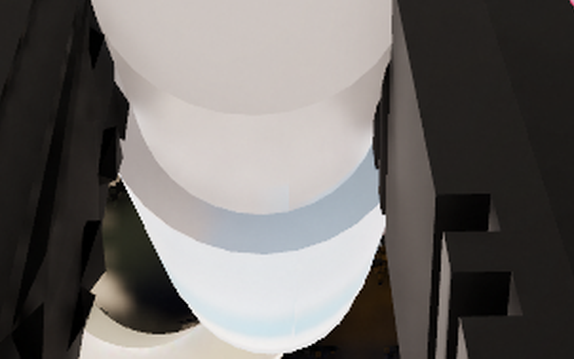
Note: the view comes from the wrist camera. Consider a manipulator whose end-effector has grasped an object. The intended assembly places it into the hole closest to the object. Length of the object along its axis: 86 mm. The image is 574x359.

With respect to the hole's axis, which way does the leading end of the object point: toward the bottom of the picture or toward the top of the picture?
down

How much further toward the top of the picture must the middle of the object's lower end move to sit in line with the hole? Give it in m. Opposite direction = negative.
+0.001

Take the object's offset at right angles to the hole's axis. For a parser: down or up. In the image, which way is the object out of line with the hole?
down

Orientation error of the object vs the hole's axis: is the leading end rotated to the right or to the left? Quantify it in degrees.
left, 4°

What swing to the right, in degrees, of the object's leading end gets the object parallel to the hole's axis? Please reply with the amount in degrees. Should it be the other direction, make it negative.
+4
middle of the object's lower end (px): (268, 255)
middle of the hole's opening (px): (141, 239)
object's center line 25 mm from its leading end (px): (265, 208)
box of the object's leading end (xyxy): [175, 162, 361, 353]
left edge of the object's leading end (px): (174, 253)
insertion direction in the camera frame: [0.08, 0.22, 0.97]
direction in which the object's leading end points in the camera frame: [0.01, 0.43, 0.90]
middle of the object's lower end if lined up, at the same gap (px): (102, 248)
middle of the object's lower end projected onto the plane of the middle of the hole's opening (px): (283, 244)
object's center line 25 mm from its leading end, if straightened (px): (246, 269)
